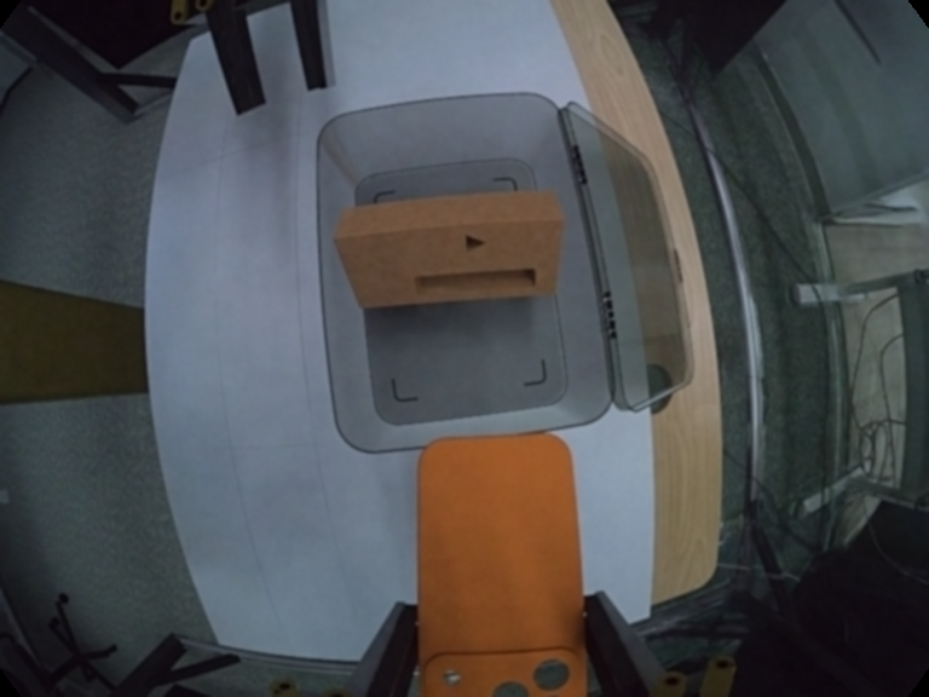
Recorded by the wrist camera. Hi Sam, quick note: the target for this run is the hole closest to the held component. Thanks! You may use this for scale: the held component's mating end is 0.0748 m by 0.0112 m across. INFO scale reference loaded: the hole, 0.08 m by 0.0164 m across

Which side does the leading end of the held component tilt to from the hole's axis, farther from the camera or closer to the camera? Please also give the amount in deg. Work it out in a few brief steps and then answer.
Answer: If it were straight, the held component would be seen about 66° from end-on
It's seen about 73° from end-on
Its tail end leans 73 - 66 = 7° farther from the camera, so its leading end points closer to the camera
Final answer: 7° closer
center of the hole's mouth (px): (475, 281)
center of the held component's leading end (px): (494, 437)
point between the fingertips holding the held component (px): (500, 609)
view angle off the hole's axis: 43°
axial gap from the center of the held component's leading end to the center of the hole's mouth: 109.5 mm
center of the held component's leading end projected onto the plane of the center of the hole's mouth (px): (483, 283)
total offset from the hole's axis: 5.5 mm
